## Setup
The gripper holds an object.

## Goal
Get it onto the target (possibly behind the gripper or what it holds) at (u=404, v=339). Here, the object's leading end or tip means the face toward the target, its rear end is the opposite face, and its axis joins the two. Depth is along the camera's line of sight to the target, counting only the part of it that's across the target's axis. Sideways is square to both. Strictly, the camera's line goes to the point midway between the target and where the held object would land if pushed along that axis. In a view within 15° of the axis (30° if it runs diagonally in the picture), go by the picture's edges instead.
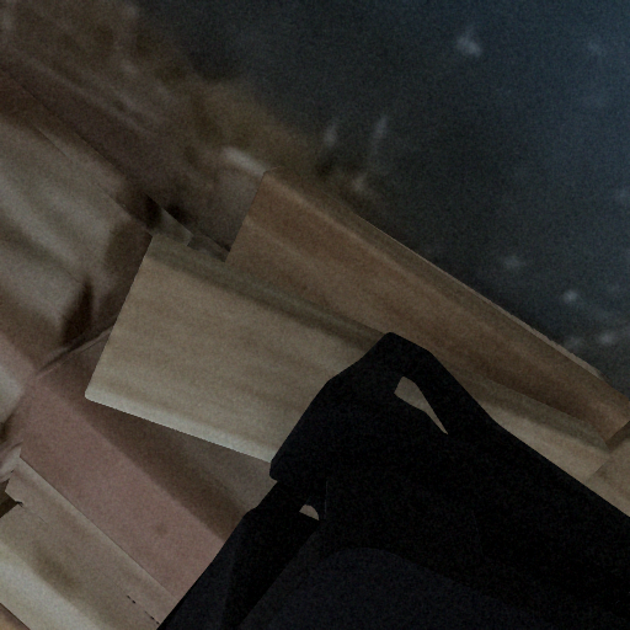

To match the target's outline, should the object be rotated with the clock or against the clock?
against

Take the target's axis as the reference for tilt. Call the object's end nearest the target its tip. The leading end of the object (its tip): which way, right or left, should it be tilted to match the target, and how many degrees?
Right, 27°

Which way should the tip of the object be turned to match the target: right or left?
Right

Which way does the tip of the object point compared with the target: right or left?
Left

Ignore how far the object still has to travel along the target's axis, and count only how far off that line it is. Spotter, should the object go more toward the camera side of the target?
Yes

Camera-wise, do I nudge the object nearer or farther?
nearer

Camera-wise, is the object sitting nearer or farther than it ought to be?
farther

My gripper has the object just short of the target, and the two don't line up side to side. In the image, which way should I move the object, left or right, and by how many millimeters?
Right, 2 mm

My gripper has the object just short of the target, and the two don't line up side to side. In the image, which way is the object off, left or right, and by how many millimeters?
Left, 2 mm
